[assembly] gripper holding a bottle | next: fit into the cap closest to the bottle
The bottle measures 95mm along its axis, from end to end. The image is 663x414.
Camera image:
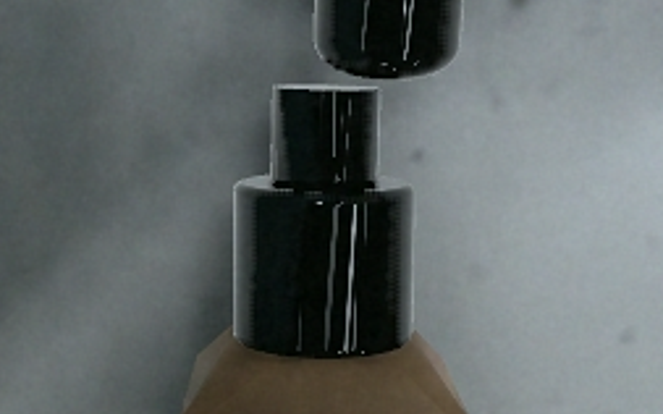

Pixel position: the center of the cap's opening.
(385, 63)

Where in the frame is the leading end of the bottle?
(326, 86)

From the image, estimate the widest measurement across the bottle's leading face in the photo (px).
108 px

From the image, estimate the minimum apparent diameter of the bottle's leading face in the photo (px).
5 px

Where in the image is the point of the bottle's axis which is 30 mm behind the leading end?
(323, 367)

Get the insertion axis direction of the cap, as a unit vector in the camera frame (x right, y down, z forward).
[0.02, -0.94, -0.35]

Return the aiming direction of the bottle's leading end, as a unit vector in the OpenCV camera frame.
[0.01, -1.00, -0.10]

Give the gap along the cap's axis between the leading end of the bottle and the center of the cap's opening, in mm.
3.2 mm

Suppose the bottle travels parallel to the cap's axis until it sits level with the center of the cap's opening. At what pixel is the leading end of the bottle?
(327, 57)

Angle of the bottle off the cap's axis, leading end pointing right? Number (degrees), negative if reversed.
-1

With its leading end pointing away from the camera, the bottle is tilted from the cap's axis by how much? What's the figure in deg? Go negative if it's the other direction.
15

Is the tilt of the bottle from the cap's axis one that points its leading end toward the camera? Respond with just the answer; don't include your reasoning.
No

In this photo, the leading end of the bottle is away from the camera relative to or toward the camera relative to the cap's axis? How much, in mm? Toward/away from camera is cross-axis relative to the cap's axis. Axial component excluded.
Away, 1.4 mm
